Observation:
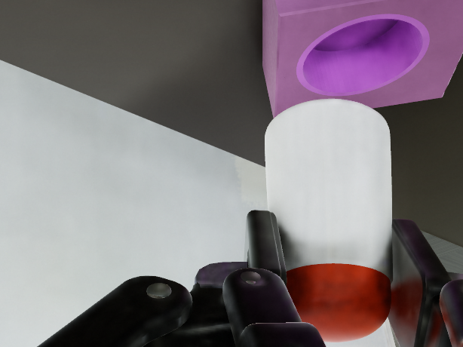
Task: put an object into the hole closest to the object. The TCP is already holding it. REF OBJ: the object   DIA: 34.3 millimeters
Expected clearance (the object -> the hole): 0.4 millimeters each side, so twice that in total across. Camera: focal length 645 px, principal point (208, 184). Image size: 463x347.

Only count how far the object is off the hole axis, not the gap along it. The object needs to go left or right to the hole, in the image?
Right
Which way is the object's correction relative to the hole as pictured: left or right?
Right
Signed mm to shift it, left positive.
-15.0 mm
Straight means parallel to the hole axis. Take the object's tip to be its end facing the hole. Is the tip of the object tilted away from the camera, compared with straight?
Yes
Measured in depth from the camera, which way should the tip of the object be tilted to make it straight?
Toward the camera
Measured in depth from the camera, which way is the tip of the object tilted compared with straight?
Away from the camera
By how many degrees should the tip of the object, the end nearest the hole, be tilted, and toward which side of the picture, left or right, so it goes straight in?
9° to the left
